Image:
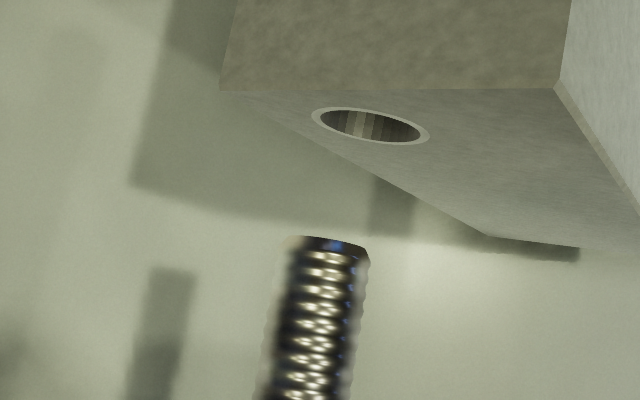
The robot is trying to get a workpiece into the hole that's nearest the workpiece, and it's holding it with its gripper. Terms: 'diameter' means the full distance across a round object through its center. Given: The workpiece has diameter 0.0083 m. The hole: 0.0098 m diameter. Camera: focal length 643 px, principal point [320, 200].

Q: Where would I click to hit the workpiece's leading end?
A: [326, 243]
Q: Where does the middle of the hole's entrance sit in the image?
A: [369, 127]
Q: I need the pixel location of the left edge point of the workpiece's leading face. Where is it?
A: [280, 235]
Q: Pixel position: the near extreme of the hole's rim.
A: [373, 113]
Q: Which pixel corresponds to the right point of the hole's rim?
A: [420, 137]
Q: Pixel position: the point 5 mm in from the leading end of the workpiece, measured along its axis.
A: [317, 299]
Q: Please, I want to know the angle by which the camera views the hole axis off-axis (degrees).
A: 75.2 degrees
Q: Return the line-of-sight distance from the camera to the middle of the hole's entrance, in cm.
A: 6.3 cm
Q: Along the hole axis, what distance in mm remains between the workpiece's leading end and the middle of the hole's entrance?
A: 12.2 mm
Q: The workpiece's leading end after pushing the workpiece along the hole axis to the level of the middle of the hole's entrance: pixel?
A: [353, 112]
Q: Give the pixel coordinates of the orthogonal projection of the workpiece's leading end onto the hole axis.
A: [345, 250]
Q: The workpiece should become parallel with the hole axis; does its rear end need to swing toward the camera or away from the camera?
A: Away
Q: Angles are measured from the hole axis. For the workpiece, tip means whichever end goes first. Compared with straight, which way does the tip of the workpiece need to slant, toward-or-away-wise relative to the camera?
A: Toward the camera
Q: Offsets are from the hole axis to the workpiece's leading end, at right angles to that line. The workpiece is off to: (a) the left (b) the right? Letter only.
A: a
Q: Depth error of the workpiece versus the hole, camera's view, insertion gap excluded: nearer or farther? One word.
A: nearer
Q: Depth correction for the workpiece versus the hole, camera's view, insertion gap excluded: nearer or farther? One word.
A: farther
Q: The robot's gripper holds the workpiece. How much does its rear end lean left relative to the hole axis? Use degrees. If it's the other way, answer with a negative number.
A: -2.0
